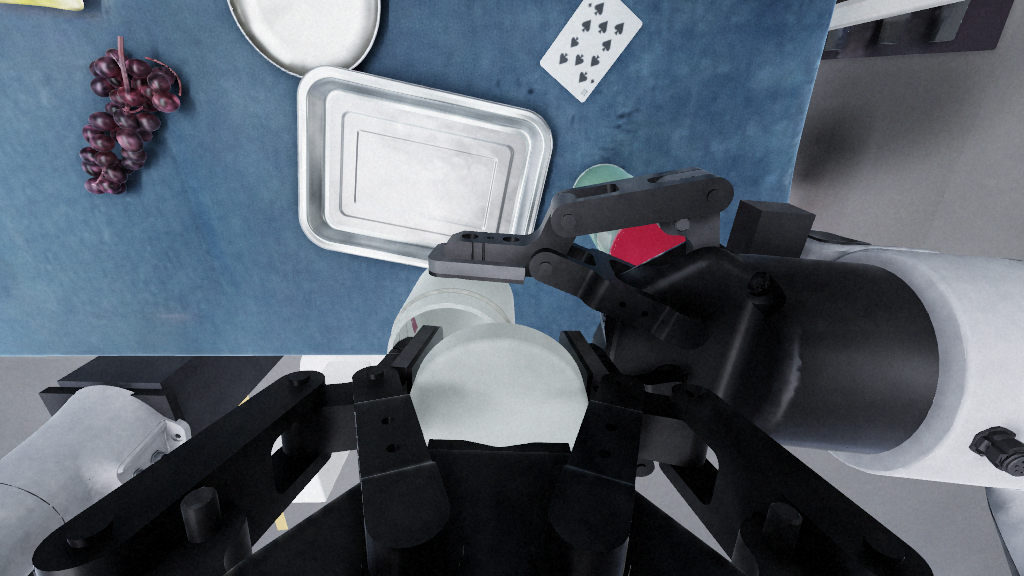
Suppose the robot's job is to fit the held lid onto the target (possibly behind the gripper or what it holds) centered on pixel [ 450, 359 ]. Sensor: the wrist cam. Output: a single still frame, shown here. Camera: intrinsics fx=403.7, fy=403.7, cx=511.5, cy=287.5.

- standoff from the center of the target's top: 19.7 mm
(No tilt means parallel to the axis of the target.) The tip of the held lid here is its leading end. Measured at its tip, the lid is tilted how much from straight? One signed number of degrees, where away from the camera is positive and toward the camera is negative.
+2°
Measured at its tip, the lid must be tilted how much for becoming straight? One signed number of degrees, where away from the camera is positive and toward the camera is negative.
-2°
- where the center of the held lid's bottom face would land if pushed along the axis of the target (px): (500, 360)
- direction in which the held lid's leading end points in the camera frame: [-0.01, -0.39, 0.92]
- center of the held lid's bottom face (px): (499, 396)
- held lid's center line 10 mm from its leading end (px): (498, 418)
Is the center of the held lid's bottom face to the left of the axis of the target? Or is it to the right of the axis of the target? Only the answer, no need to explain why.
right
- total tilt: 2°
